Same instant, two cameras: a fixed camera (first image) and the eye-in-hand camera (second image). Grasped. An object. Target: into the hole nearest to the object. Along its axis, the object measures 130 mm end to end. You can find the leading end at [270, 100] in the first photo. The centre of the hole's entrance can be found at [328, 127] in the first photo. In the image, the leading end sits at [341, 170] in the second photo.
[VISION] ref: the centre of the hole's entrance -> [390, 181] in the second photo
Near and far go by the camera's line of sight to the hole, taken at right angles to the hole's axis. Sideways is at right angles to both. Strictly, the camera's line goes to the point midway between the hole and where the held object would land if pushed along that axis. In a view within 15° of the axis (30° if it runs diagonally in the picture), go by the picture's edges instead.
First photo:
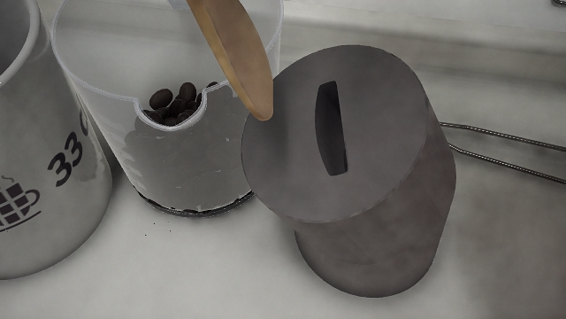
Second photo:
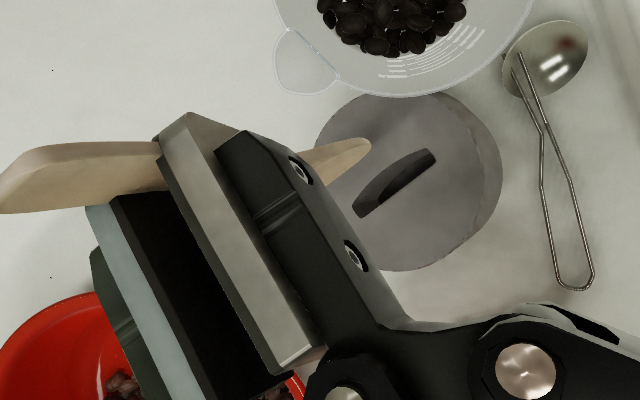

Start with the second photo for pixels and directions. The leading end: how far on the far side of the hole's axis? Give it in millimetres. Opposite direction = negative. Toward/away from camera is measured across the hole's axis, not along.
6.5
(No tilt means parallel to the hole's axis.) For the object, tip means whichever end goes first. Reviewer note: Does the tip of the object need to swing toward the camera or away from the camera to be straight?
The tip needs to swing 7° toward the camera.
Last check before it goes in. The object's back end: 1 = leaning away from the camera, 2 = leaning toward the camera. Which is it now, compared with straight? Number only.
2
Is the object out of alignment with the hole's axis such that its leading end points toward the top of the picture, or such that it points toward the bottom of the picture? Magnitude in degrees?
down, 1°
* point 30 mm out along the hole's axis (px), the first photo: [291, 79]
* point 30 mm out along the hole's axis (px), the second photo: [359, 186]
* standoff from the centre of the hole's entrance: 27.5 mm
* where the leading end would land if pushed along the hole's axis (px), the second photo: [370, 167]
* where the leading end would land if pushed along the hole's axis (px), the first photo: [306, 142]
